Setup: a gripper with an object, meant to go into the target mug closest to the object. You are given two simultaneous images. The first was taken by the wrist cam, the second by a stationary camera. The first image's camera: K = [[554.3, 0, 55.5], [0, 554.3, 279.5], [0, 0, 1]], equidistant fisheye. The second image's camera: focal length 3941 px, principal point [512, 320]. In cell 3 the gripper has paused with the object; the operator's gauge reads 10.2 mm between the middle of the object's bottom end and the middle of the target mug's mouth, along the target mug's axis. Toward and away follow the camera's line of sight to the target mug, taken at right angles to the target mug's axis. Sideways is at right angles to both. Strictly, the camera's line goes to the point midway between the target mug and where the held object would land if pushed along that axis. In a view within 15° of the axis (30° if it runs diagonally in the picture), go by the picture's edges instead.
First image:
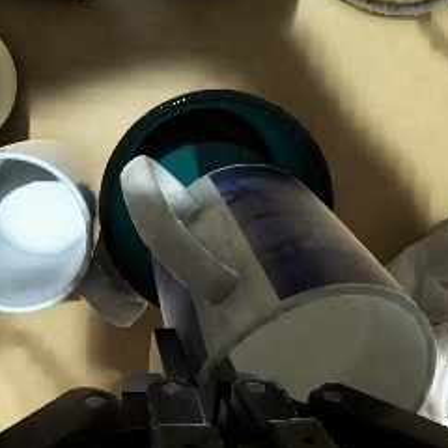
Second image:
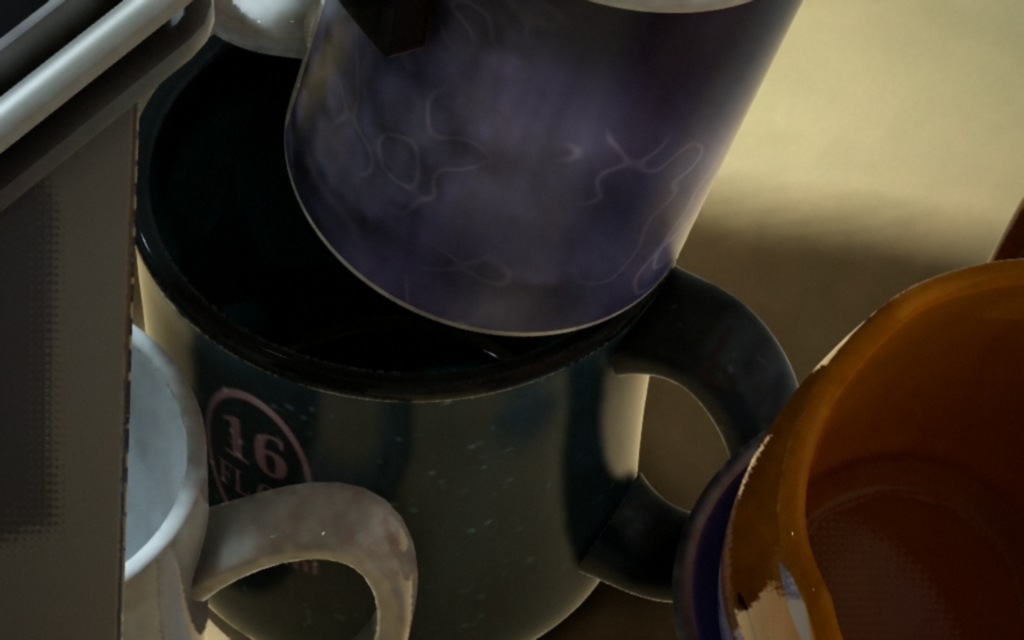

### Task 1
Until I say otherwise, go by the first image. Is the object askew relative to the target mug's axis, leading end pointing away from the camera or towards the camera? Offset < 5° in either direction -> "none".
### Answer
Towards
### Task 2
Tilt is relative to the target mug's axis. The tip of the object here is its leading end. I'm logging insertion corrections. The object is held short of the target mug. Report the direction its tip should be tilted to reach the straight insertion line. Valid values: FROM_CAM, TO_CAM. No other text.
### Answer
FROM_CAM
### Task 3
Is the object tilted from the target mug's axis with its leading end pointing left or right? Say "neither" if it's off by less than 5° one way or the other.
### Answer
neither
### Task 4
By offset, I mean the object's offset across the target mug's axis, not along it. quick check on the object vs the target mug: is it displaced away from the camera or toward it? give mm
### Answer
away from the camera, 15.4 mm
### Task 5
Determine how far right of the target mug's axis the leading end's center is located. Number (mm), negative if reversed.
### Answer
0.4
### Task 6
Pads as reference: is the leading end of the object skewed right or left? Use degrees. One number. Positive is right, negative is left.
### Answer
-1
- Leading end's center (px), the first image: [240, 250]
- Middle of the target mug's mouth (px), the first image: [220, 213]
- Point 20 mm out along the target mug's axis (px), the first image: [226, 224]
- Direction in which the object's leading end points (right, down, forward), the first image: [0.03, -0.51, 0.86]
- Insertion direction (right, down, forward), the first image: [0.16, -0.34, 0.93]
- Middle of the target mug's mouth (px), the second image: [410, 174]
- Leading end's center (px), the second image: [488, 165]
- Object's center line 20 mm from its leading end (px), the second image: [515, 96]
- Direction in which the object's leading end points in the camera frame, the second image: [-0.24, 0.57, 0.78]
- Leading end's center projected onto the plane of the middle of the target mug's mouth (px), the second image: [486, 204]
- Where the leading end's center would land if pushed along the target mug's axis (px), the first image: [237, 243]
